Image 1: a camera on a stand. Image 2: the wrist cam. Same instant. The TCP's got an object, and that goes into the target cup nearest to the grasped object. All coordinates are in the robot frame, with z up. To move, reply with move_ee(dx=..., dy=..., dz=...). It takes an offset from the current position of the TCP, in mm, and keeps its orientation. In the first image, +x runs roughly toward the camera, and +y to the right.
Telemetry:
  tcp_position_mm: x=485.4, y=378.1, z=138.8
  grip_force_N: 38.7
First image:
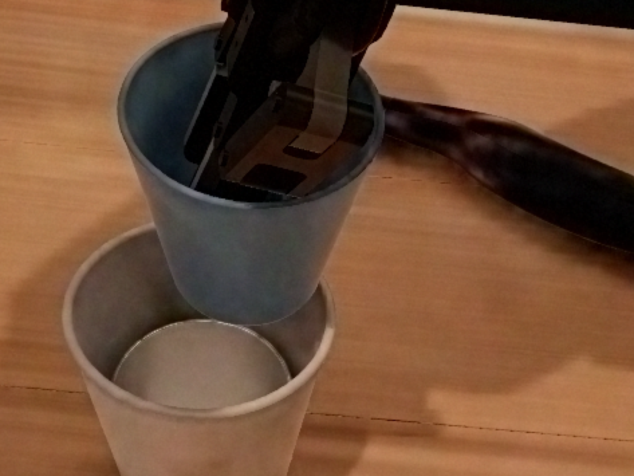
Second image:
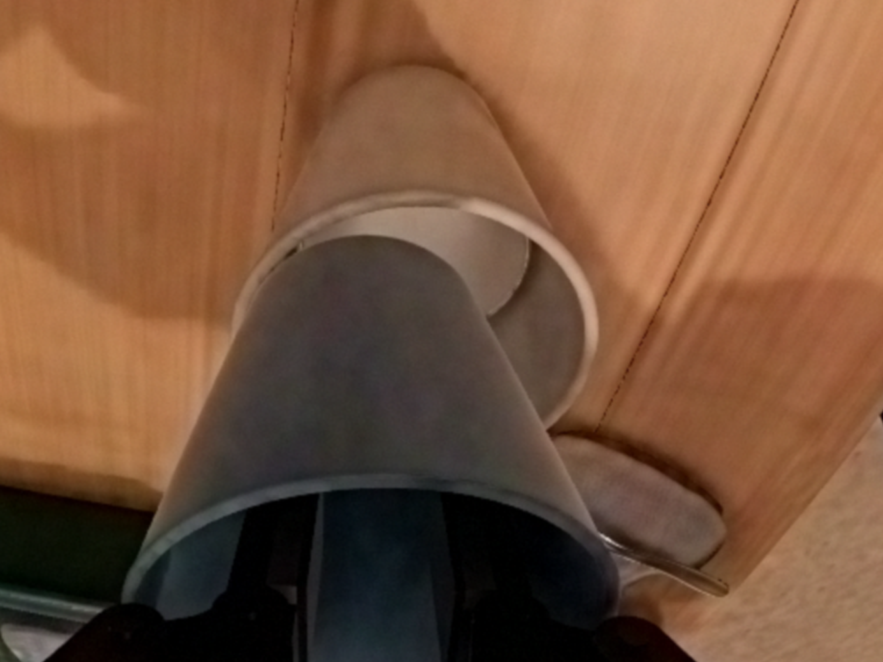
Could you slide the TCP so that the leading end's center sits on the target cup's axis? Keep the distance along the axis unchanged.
move_ee(dx=12.4, dy=-16.1, dz=0.0)

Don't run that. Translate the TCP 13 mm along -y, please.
move_ee(dx=0.0, dy=-13.0, dz=0.0)
